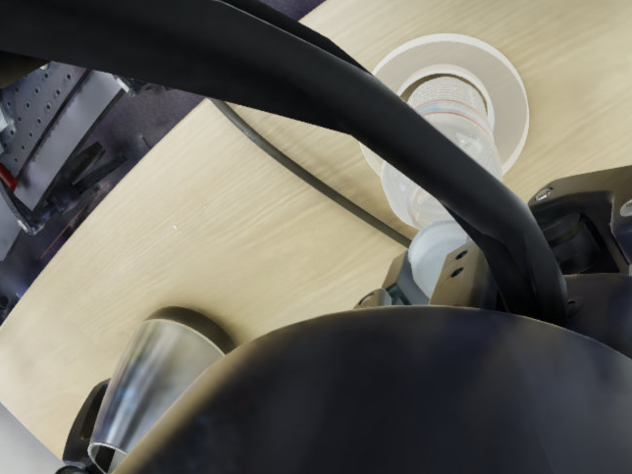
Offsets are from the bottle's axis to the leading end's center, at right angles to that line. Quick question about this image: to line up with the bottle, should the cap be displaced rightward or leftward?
It should be displaced leftward.
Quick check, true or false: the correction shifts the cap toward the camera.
False
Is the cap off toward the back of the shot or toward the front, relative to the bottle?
Toward the front
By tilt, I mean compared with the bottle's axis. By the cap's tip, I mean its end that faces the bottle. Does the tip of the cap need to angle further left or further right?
Further right
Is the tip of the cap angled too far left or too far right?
Too far left
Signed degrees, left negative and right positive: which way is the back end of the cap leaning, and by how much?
+6.9°
